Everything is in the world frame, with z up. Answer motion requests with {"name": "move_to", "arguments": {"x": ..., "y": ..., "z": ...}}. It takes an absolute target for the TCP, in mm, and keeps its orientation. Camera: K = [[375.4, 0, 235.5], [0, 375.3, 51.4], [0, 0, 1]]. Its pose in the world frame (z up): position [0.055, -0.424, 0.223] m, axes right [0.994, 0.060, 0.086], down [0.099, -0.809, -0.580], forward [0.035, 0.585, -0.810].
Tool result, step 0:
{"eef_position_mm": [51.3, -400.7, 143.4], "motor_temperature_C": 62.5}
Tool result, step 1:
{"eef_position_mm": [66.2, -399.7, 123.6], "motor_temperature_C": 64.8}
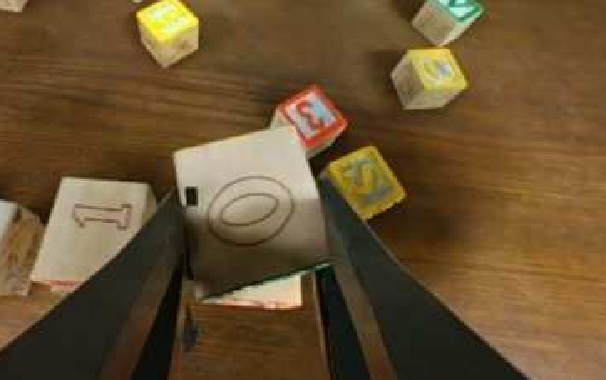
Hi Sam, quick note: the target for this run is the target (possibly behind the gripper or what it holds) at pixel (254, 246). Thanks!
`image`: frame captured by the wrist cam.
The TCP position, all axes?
[66.2, -399.7, 123.6]

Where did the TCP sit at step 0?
[51.3, -400.7, 143.4]
